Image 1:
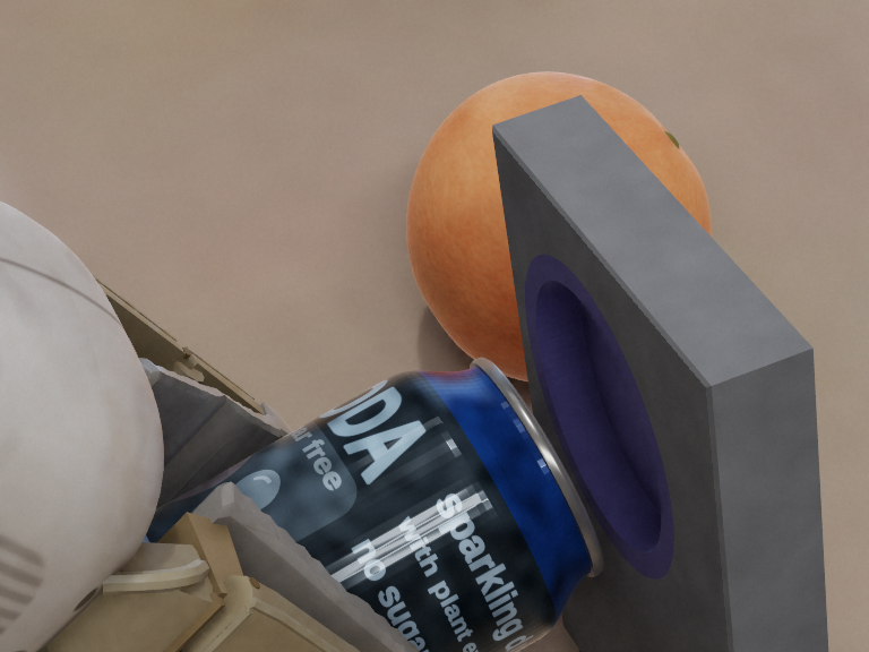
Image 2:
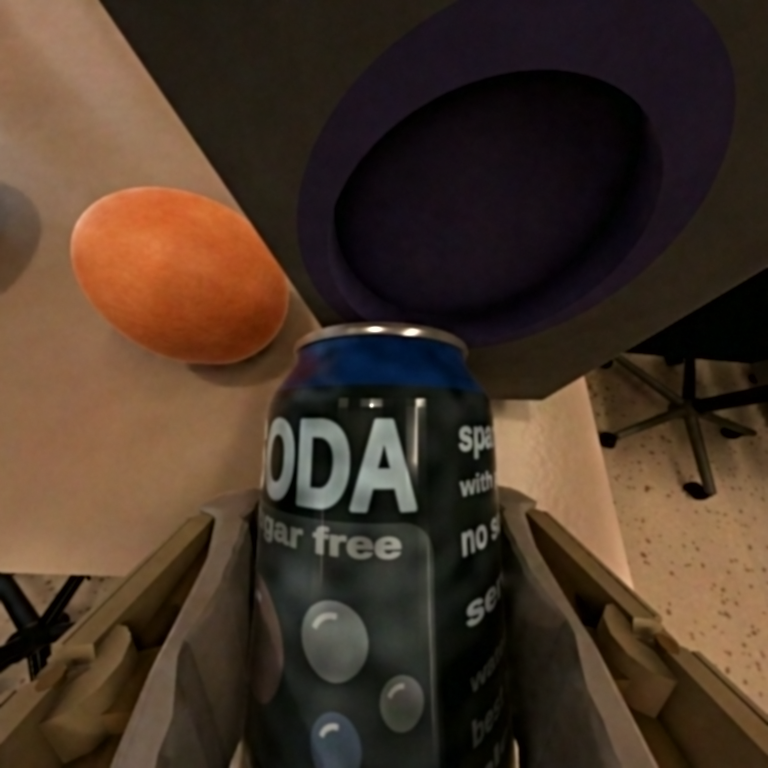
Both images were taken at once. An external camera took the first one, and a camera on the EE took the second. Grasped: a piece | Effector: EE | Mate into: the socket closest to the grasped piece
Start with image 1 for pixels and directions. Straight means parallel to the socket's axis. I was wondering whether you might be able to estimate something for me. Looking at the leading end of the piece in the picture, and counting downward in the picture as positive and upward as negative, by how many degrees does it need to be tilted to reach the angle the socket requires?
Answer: +9°

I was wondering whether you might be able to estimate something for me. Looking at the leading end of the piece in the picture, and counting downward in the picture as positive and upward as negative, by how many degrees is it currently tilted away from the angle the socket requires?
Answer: -9°

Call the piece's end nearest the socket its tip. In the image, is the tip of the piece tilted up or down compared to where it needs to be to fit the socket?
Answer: up

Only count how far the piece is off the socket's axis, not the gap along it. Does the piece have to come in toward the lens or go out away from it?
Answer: in

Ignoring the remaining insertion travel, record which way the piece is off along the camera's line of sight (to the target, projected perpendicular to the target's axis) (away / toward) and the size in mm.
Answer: Away, 35.2 mm

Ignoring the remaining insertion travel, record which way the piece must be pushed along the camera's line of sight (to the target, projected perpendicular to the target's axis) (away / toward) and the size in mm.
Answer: Toward, 35.2 mm

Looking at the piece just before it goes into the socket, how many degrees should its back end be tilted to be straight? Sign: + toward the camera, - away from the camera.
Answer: +6°

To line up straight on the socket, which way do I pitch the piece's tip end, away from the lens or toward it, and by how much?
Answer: Away from the lens, 6°

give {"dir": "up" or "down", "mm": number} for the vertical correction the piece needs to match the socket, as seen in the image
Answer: {"dir": "up", "mm": 5.3}

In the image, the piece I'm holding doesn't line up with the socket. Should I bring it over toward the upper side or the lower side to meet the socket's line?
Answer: upper

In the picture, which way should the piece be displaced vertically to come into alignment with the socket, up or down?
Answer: Up
